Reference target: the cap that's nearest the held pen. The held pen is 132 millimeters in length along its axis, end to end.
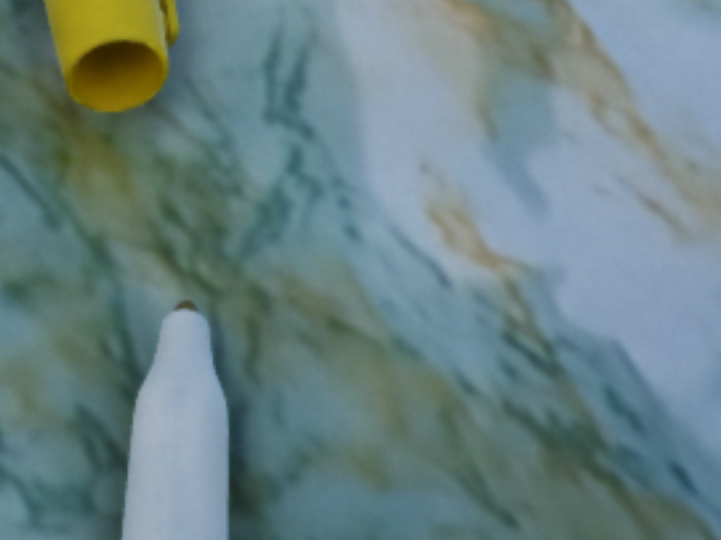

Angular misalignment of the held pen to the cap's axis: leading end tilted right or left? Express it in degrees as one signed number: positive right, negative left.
+12
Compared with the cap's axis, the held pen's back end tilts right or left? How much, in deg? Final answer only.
left, 12°
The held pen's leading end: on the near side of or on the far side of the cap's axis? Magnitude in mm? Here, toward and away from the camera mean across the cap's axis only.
far side, 2.6 mm
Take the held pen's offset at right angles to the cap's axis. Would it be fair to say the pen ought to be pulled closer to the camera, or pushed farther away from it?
pulled
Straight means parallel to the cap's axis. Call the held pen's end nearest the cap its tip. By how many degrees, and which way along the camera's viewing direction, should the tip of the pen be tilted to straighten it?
4° toward the camera
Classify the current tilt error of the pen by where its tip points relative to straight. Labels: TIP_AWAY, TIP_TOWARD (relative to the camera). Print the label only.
TIP_AWAY
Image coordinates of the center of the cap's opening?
(117, 76)
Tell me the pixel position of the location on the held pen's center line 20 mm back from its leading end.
(177, 486)
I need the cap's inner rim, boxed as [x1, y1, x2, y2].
[71, 41, 163, 109]
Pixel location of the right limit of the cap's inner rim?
(163, 65)
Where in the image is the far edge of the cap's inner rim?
(124, 107)
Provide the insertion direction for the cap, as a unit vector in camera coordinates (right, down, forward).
[-0.13, -0.80, 0.58]
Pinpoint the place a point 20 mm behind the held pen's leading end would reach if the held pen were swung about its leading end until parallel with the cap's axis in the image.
(228, 489)
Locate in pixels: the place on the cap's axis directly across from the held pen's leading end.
(162, 290)
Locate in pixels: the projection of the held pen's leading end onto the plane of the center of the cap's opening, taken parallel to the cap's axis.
(139, 89)
